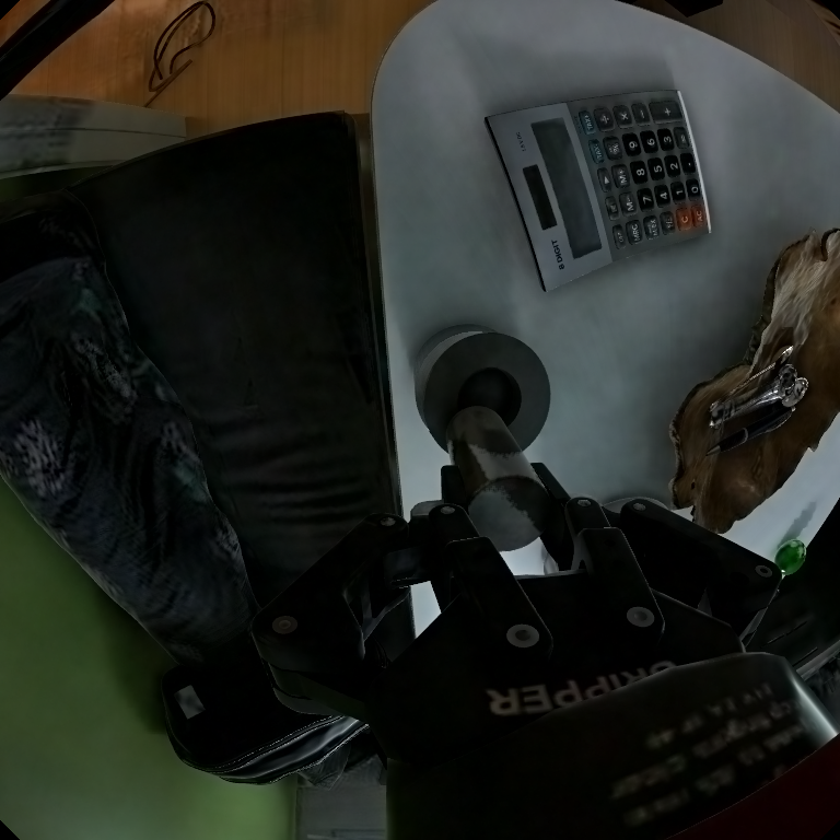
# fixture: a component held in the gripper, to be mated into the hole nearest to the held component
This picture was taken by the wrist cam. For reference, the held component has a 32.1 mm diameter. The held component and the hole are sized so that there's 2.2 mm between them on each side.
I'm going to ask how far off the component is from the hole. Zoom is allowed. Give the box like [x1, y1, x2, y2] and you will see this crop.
[360, 330, 600, 570]
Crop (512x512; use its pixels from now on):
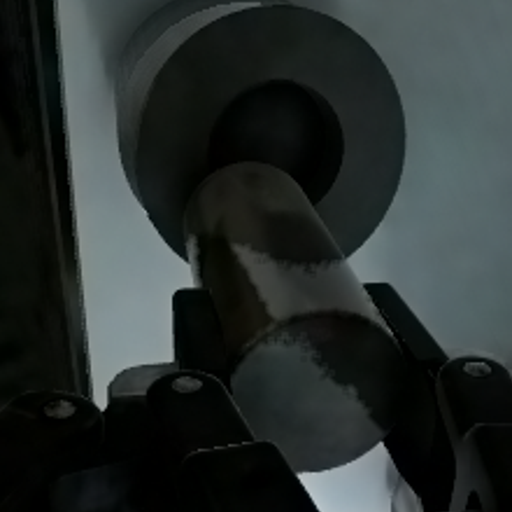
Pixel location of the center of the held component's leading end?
(246, 222)
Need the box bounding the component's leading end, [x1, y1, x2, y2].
[182, 161, 309, 281]
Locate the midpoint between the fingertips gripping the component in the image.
(280, 329)
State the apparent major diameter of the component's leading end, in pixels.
128 px
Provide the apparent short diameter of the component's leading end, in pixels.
118 px
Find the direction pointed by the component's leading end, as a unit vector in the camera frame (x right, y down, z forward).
[-0.01, -0.32, 0.95]
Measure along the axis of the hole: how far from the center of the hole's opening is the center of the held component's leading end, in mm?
5.3 mm
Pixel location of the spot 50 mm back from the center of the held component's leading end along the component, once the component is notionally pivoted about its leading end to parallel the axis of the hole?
(314, 289)
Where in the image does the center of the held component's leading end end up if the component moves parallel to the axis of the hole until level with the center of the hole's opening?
(241, 217)
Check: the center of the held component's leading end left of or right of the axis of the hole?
Left
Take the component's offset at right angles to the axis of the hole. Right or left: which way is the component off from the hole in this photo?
It's off to the left.
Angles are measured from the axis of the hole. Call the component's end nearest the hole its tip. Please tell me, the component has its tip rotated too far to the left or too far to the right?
Too far to the right.
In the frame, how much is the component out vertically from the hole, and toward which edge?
17.0 mm, toward the bottom edge
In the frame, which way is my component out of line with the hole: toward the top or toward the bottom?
bottom
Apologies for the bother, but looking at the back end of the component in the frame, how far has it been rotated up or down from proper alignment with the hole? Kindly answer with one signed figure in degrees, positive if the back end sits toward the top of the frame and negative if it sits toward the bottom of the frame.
-5°
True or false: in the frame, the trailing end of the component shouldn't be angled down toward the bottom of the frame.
True
